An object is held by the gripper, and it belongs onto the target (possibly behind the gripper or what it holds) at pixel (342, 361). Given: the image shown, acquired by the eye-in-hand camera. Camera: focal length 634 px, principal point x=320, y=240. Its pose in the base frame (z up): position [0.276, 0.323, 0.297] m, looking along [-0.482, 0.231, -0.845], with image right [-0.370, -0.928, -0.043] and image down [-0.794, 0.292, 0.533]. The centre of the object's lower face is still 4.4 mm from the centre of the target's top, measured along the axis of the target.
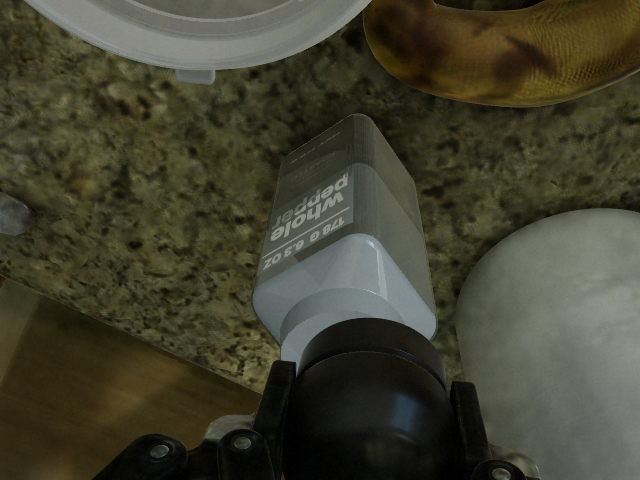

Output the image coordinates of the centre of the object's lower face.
x=371, y=374
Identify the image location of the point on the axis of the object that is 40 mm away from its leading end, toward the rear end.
x=366, y=478
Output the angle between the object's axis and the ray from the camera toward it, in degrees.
44°
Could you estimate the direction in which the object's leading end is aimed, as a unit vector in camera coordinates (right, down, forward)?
[0.10, -0.53, 0.84]
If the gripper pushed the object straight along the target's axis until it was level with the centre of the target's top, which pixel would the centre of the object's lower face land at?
x=371, y=364
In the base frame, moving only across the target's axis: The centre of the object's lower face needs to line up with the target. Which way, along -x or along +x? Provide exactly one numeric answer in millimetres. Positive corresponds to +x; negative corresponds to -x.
4.5
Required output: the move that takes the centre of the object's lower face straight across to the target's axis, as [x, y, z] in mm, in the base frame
[4.5, 8.2, 0.0]
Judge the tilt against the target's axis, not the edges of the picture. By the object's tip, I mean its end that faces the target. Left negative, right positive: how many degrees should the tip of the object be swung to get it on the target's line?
-3°
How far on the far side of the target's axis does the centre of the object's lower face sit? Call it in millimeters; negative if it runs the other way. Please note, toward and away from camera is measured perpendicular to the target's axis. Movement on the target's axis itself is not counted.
1.5
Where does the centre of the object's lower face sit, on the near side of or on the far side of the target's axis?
far side
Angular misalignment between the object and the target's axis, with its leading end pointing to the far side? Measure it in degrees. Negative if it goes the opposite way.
0
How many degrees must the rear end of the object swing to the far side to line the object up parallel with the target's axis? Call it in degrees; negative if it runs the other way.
0
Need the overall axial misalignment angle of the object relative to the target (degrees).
3°
